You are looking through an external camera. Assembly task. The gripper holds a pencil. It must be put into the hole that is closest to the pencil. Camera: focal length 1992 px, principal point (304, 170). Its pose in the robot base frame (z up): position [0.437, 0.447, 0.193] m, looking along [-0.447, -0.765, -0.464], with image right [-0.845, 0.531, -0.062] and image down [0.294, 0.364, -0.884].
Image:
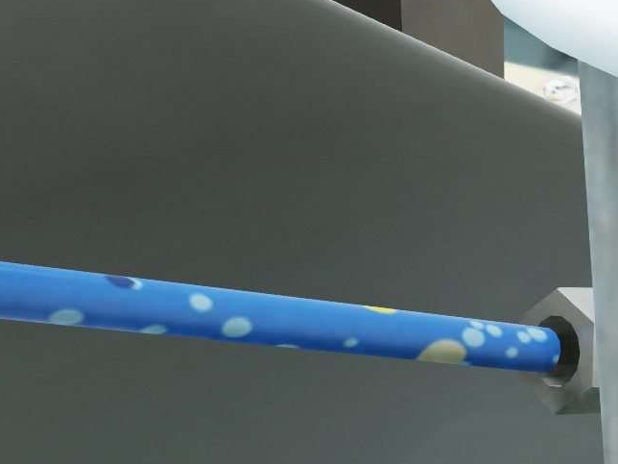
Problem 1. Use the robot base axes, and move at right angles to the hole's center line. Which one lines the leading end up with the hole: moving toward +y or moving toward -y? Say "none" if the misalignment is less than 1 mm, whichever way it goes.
none
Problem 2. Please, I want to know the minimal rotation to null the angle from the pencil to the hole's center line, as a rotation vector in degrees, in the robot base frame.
[1, 6, -2]
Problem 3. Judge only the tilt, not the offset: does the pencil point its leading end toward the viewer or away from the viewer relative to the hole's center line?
Away
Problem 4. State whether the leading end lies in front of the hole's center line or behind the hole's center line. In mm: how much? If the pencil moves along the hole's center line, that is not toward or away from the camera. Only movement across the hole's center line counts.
0.2 mm behind
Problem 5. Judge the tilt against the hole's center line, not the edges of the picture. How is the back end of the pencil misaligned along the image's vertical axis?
Tilted up
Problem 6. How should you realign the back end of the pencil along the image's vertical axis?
Tilt it down
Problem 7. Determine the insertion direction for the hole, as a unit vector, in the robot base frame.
[-0.93, 0.00, -0.36]
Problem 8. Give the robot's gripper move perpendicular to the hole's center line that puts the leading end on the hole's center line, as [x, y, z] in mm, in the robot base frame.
[0.0, 0.2, 0.0]
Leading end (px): (544, 350)
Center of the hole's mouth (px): (555, 351)
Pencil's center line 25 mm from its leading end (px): (426, 337)
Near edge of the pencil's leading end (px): (561, 350)
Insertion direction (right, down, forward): [0.81, 0.04, 0.58]
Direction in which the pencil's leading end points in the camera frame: [0.76, 0.13, 0.64]
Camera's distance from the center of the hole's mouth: 30.7 cm
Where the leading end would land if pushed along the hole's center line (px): (554, 350)
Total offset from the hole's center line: 0.2 mm
